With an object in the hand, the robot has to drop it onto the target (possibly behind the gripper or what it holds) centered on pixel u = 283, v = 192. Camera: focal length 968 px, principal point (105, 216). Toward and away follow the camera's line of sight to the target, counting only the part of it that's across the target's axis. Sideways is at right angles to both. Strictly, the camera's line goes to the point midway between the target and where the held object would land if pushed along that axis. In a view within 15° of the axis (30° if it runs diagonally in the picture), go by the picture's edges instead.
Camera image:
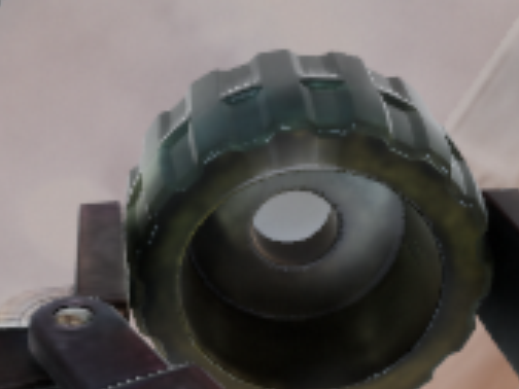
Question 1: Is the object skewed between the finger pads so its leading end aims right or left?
Right
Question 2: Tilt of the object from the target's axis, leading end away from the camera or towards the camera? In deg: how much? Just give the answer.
Towards, 5 degrees
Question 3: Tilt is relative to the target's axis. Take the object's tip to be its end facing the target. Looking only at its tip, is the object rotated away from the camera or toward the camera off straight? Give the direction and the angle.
Toward the camera, 5°
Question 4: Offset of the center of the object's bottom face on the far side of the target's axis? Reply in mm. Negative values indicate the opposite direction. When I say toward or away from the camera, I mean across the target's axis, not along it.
-0.1
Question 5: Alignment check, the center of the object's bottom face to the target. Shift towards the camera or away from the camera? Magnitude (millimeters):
Away, 0.1 mm
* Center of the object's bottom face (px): (289, 203)
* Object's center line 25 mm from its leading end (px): (304, 273)
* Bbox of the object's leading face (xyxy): [126, 47, 457, 337]
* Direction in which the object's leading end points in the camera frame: [0.06, -0.47, 0.88]
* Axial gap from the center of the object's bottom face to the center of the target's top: 6.6 mm
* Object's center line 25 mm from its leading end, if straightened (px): (307, 260)
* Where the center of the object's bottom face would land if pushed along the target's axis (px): (284, 191)
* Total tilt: 6 degrees
